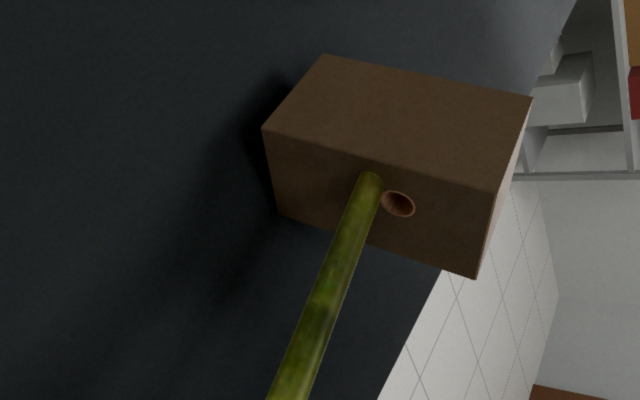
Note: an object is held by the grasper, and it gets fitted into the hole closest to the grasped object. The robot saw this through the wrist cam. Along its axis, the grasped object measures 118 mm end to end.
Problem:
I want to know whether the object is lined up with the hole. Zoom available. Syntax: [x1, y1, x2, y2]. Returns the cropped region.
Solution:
[280, 140, 470, 330]
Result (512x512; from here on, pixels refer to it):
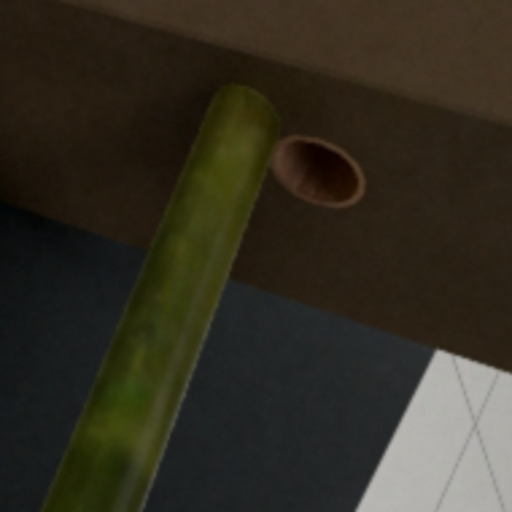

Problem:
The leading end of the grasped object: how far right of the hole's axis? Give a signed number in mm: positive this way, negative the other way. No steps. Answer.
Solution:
-9

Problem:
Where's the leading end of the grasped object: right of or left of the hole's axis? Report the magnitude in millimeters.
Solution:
left, 9 mm
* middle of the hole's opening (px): (316, 172)

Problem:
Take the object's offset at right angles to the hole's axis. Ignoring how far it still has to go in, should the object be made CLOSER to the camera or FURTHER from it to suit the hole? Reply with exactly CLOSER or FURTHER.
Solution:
FURTHER

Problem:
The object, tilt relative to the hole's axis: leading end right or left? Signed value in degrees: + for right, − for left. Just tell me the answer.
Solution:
-5

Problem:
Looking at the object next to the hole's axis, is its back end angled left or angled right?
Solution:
right
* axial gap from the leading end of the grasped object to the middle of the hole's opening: 1 mm

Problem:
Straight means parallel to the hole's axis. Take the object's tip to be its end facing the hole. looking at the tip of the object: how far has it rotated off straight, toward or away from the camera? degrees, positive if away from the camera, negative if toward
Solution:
+3°
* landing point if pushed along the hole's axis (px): (251, 105)
